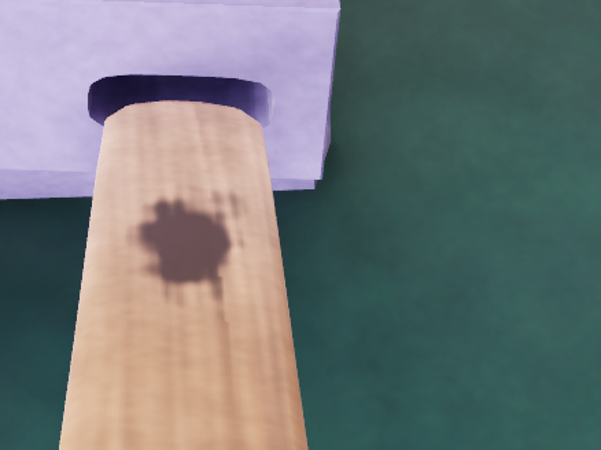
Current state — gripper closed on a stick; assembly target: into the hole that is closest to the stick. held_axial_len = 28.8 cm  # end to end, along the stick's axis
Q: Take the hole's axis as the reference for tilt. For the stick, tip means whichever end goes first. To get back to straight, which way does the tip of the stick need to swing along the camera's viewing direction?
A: Toward the camera

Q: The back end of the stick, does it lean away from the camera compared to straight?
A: No

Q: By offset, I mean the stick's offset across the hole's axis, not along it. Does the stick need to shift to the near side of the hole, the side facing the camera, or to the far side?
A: far

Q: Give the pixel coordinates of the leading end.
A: (183, 106)

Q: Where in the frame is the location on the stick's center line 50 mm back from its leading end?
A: (183, 308)

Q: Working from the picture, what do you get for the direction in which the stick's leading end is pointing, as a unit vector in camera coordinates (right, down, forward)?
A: [0.02, -0.48, 0.88]

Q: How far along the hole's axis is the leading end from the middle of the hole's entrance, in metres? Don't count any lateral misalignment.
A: 0.0069 m

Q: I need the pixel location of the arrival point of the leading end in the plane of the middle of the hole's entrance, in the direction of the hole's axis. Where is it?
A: (183, 80)

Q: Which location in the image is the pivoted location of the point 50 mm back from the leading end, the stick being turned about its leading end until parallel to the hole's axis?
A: (182, 340)
